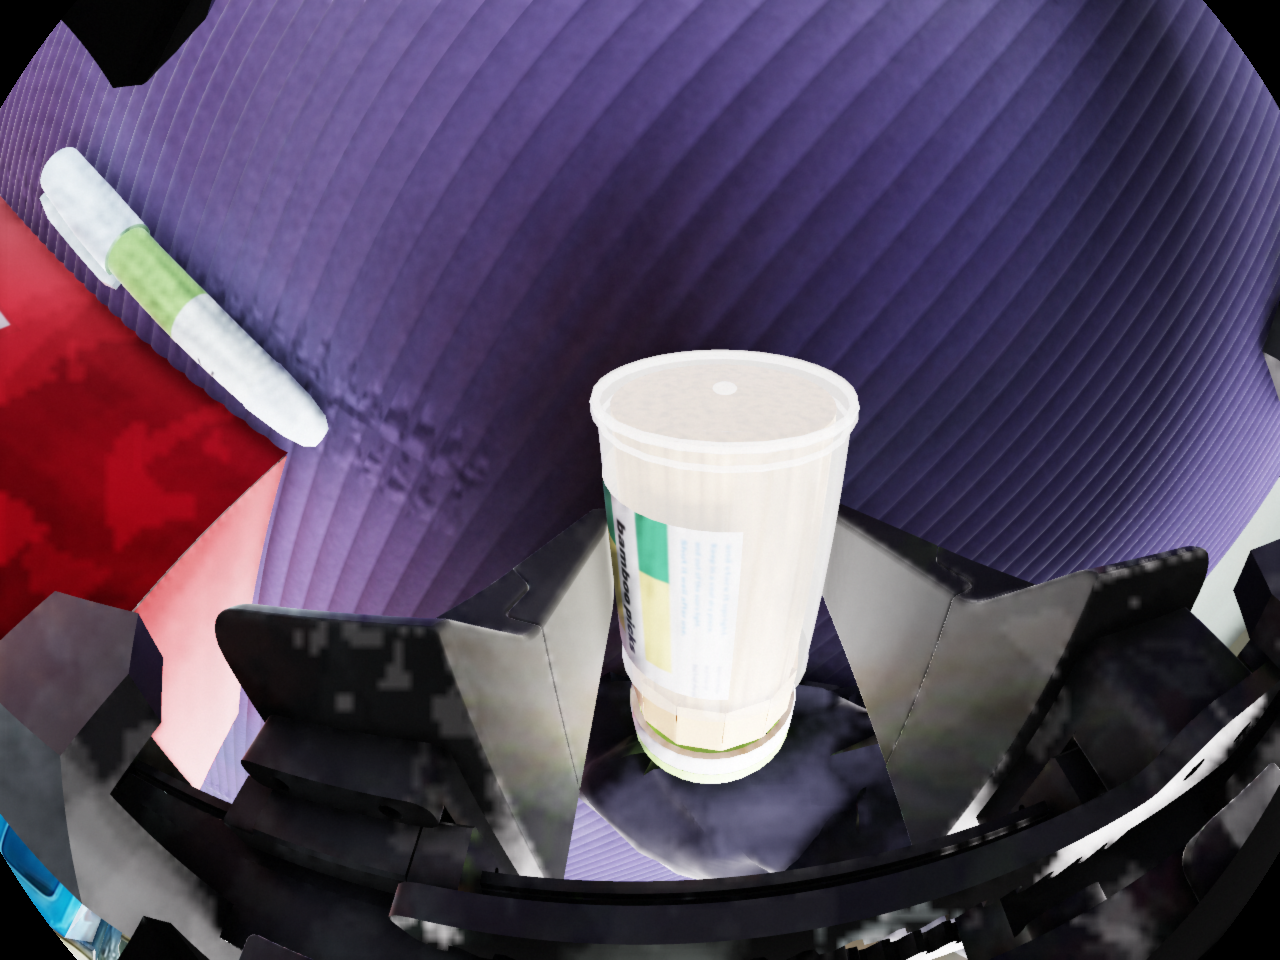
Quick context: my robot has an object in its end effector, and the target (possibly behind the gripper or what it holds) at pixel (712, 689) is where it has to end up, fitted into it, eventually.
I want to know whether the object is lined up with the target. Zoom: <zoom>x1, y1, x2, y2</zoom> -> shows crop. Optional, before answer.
<zoom>450, 340, 1040, 930</zoom>
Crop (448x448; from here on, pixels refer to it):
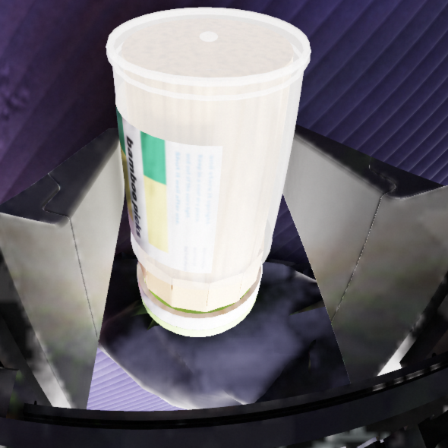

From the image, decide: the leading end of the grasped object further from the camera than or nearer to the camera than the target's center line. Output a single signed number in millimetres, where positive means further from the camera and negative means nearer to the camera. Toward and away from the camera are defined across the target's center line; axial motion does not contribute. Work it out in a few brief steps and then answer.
Leading end at (199, 261), target at (199, 265)
Gap along the axis ≈ 9.4 mm
Pushed straight in, it lands at (199, 277)
Its miss has a component of 12.0 px nearer to the camera
Scale that way ≈ 2.25 px/mm
Offset = 12.0 / 2.25 = 5.3 mm
=> -5.3

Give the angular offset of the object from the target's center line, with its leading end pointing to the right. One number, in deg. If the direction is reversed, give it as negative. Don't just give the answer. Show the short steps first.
Leading end at (199, 261)
50 mm back along its center line: (206, 137)
If it were straight, that would be at (200, 138)
The difference has a component of 6.3 px to the right
At about 4.02 px/mm, that's 6.3 / 4.02 = 1.6 mm
Its rear end leans asin(1.6 / 50) = 2° that way, so its leading end points to the left
=> -2
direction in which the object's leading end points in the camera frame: [0.06, 0.87, 0.50]
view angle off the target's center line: 36°
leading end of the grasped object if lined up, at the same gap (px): (199, 249)
